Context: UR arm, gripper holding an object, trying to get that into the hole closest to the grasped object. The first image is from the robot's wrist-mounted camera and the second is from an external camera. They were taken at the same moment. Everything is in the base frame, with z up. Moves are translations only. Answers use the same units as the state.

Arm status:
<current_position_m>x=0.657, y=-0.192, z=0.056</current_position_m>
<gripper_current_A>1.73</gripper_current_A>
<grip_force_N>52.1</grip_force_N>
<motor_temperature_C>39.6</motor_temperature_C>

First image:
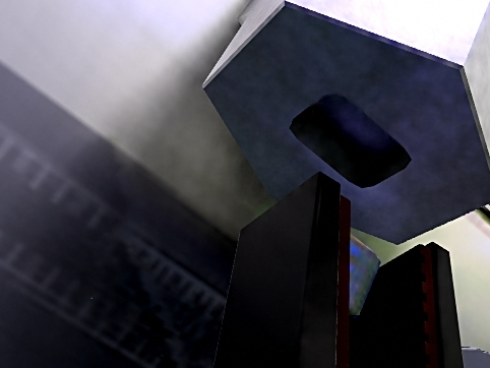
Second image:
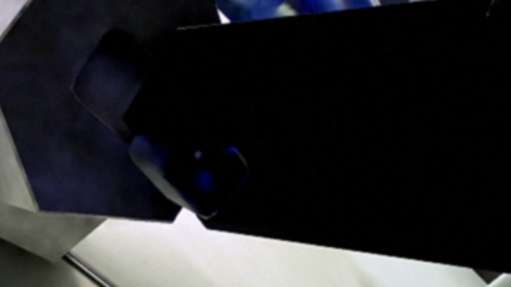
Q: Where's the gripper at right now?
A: x=0.657, y=-0.192, z=0.056
